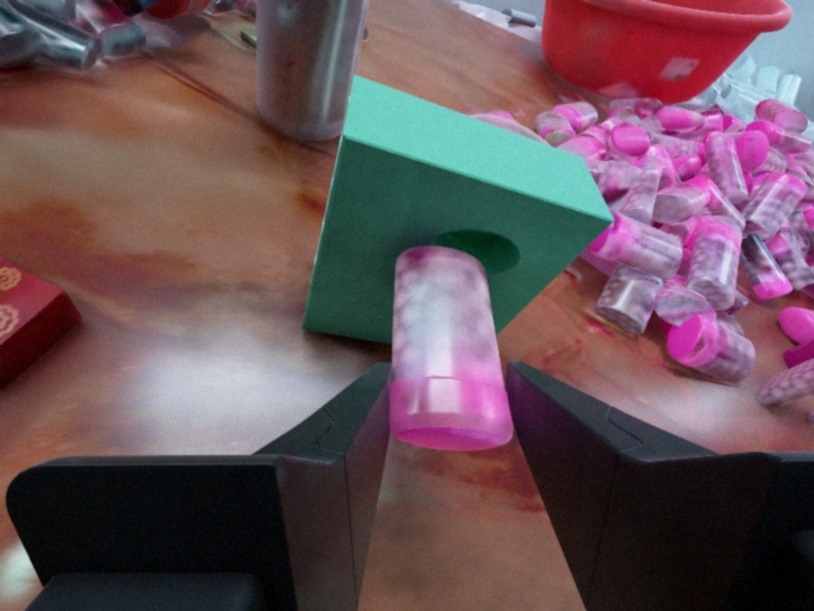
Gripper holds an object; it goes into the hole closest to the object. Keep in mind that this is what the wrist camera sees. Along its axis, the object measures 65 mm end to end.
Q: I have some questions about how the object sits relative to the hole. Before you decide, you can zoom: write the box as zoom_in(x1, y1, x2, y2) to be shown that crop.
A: zoom_in(230, 200, 560, 530)
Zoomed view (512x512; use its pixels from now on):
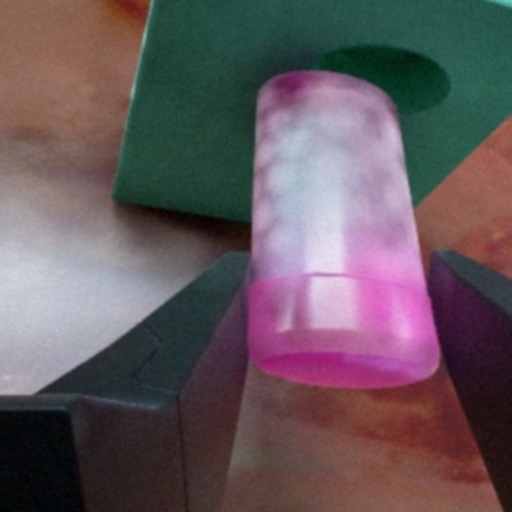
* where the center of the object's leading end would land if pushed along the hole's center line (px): (329, 84)
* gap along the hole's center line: 0.0050 m
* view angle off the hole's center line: 46 deg
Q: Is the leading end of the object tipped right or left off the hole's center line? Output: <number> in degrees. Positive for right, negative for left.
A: 1
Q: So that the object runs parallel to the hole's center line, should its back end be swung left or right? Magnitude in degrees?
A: right, 1 deg
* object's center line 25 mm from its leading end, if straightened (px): (338, 185)
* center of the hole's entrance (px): (384, 79)
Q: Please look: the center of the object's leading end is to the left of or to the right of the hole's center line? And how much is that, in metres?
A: left, 0.0134 m
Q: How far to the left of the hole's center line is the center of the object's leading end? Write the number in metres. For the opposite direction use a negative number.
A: 0.0134
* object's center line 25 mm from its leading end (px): (336, 187)
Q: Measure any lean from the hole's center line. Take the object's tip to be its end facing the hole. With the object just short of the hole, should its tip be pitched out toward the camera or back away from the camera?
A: Back away from the camera
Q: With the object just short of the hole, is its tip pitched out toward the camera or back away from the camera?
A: Out toward the camera
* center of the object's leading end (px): (330, 99)
